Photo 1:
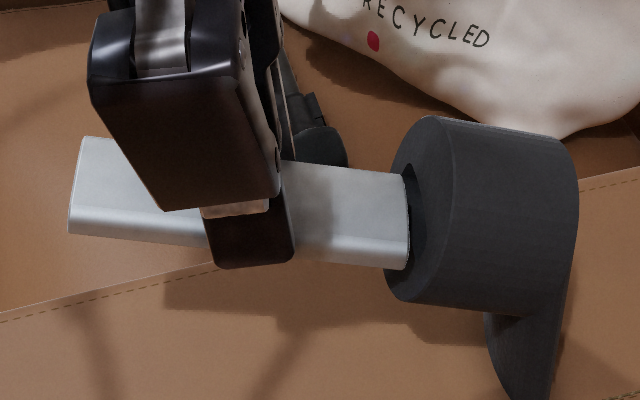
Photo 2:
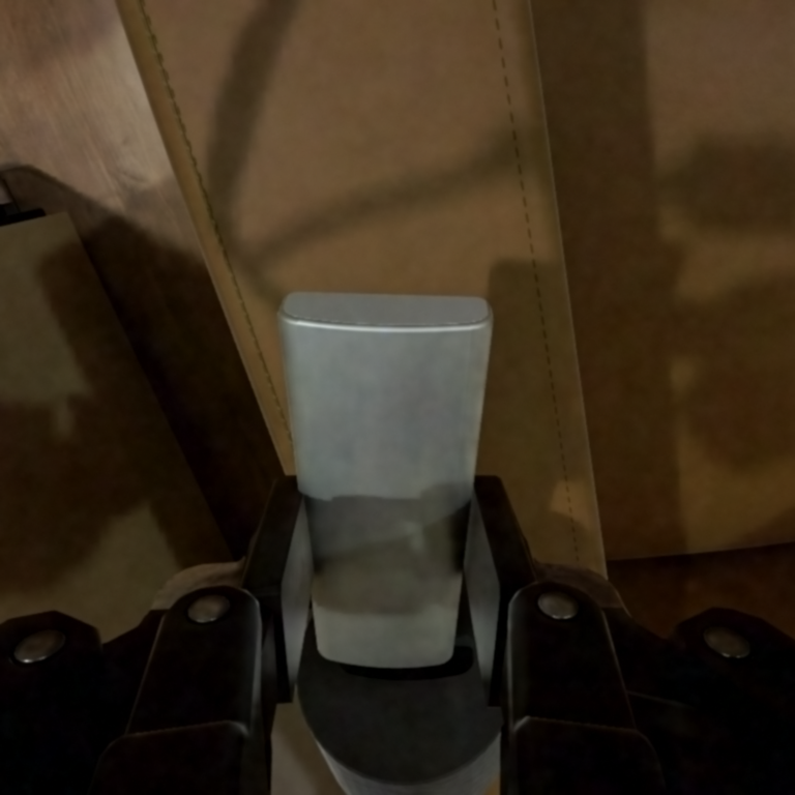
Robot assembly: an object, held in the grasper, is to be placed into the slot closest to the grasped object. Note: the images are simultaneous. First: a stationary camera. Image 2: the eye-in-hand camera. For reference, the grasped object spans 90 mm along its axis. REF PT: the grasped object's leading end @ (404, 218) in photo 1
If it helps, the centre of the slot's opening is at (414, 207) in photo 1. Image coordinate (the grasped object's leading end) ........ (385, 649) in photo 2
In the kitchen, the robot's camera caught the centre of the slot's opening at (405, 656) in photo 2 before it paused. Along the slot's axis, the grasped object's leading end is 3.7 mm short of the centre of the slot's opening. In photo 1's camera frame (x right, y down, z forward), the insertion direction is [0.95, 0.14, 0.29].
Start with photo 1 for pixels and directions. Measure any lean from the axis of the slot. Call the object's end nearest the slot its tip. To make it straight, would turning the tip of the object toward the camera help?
No
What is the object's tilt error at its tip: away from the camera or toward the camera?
The tip is off by 9° toward the camera.
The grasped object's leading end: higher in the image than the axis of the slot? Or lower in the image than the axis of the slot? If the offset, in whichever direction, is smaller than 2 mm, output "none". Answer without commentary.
lower
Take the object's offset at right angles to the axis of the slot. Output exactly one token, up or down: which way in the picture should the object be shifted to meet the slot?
up
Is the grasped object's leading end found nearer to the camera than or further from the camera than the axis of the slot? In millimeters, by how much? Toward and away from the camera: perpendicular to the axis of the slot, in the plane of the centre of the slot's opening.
nearer, 3.1 mm
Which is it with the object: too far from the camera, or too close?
Too close to the camera, 3.1 mm.
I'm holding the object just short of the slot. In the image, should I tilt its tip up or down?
Down
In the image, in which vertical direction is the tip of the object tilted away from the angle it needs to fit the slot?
Up
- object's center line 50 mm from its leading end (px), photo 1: (225, 197)
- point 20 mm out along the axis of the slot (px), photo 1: (347, 197)
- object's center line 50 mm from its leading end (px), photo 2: (385, 501)
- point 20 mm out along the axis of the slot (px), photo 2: (399, 617)
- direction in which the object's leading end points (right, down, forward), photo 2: [-0.01, 0.80, 0.60]
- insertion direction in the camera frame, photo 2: [0.08, 0.72, 0.69]
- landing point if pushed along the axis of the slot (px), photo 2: (386, 656)
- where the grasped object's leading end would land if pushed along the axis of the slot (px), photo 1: (416, 220)
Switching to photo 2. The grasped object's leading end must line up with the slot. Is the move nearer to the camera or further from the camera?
nearer
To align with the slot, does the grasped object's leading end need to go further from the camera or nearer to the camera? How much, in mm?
nearer, 1.2 mm
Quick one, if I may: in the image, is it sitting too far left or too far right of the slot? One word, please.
left
